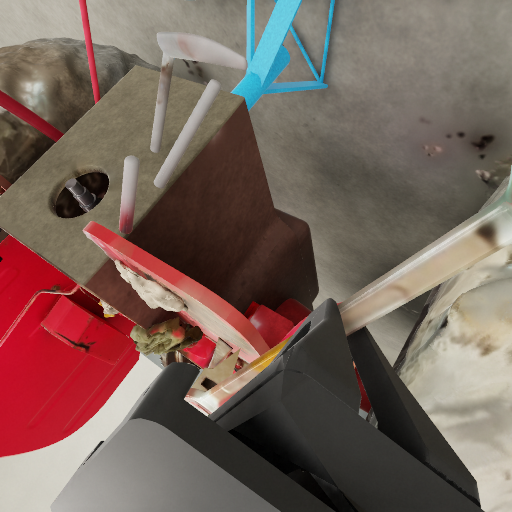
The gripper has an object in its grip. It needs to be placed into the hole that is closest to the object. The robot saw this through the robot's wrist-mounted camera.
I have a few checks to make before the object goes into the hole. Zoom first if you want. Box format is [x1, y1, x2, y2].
[70, 322, 260, 512]
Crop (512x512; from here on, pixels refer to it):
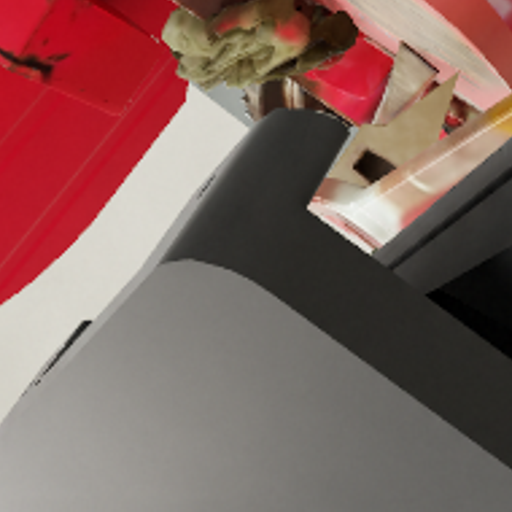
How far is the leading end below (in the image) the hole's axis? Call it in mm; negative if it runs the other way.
11
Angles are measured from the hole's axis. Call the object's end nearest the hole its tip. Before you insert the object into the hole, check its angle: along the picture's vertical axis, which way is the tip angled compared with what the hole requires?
Down
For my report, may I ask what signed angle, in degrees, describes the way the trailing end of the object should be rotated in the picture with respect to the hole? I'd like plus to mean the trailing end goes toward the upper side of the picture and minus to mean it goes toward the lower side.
-14°
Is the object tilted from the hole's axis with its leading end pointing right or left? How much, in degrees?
left, 23°
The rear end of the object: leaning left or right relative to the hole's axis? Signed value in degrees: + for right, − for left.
23
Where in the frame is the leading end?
[339, 238]
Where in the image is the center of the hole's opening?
[388, 179]
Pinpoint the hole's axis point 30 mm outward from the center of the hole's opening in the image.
[386, 180]
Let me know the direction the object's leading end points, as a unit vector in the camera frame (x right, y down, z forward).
[-0.45, 0.50, 0.74]
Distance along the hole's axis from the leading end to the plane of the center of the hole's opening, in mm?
Hard to tell from nearly end-on: about 247 to 307 mm. A side view would help.
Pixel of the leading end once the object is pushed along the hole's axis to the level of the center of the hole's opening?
[378, 200]
